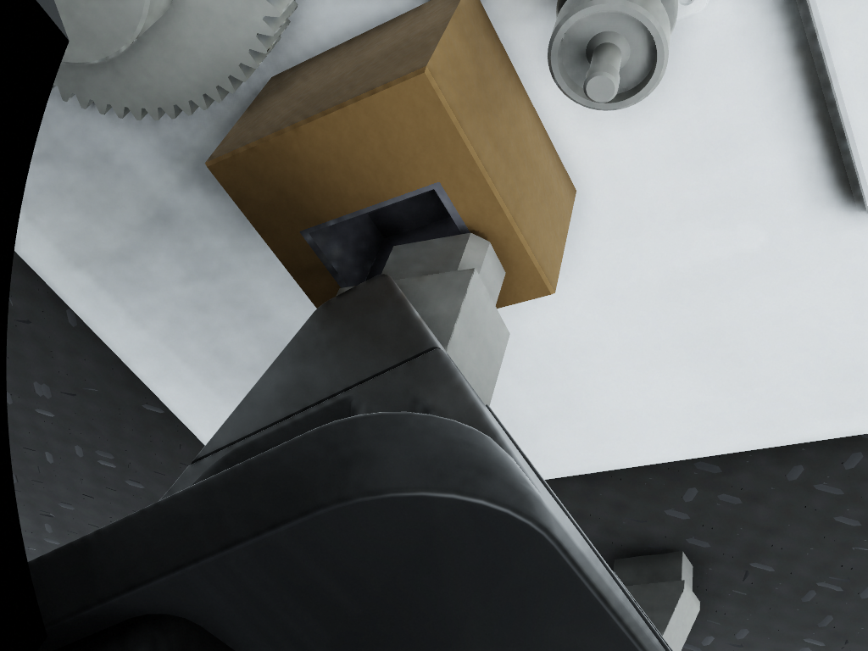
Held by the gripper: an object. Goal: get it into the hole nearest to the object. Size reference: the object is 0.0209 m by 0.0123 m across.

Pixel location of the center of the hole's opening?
(392, 247)
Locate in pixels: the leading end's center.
(443, 260)
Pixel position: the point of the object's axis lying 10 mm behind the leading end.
(424, 310)
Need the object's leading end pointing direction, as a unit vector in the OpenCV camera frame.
[0.27, -0.72, 0.64]
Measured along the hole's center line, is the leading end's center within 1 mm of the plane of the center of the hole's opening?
Yes
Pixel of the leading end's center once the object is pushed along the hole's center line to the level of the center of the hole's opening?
(444, 256)
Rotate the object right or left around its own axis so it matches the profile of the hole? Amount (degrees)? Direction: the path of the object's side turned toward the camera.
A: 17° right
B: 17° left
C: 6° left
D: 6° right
C
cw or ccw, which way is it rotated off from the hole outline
cw
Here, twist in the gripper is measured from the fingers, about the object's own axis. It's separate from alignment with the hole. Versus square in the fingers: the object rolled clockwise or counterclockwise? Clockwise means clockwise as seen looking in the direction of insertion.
Clockwise
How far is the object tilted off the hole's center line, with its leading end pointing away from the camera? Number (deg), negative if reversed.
-5
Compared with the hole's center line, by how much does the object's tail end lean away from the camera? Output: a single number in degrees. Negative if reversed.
5
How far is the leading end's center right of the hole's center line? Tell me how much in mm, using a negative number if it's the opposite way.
7.4
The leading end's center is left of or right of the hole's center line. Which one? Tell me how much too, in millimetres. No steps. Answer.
Right, 7.4 mm
